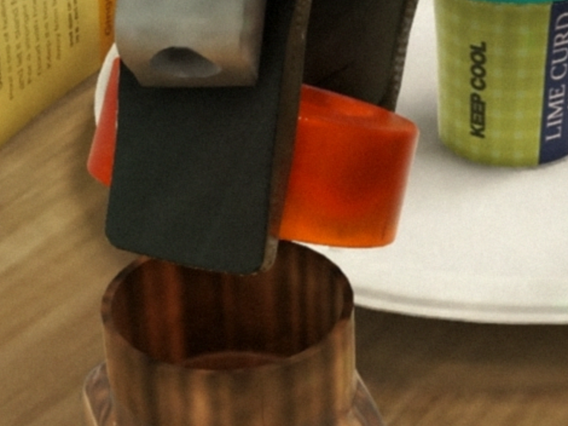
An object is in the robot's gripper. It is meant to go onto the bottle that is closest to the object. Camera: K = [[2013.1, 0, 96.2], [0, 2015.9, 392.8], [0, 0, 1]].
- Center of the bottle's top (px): [226, 301]
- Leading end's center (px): [240, 202]
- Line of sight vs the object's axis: 80.7°
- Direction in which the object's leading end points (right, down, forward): [-0.22, 0.94, 0.27]
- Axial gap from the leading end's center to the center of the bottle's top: 18 mm
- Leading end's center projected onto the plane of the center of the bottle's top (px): [245, 307]
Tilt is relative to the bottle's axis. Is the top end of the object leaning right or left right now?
Right
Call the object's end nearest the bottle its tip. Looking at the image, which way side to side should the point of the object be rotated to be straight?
Right
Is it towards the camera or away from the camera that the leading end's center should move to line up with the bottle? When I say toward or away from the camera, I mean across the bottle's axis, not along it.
Away
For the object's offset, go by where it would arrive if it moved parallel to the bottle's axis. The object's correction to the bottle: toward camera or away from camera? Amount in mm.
Away from camera, 2 mm.
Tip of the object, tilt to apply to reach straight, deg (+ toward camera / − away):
-21.6°
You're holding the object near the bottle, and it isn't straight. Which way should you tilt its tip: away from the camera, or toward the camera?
away
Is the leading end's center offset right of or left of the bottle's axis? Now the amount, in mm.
Right, 3 mm
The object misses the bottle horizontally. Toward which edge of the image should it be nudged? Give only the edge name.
left
